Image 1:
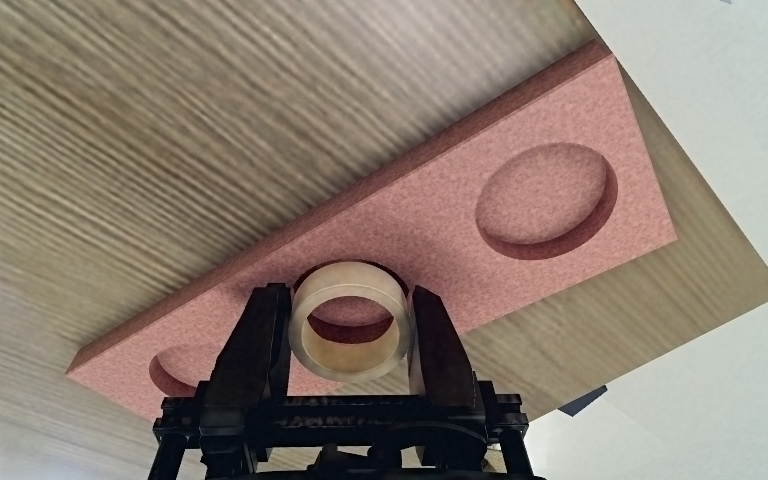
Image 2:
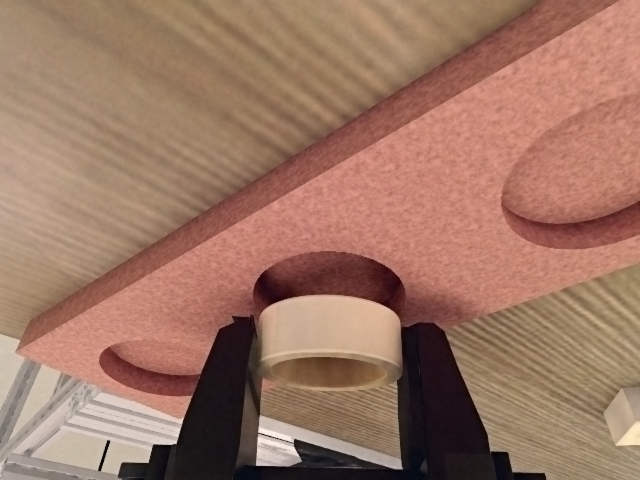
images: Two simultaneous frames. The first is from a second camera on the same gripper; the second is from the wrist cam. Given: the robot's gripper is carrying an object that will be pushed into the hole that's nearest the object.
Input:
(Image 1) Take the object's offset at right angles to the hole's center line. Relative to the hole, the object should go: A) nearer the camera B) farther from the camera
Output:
B
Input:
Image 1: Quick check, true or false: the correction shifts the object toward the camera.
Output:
False
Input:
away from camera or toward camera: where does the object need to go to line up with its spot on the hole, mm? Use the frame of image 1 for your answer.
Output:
away from camera, 3 mm
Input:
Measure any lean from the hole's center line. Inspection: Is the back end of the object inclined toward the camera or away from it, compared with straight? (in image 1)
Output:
The back end is inclined 11° toward the camera.
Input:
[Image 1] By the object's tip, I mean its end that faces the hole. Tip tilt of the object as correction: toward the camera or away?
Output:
As correction, the tip should be tilted 11° toward the camera.
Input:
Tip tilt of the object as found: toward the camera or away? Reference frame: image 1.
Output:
As found, the tip is tilted 11° away from the camera.
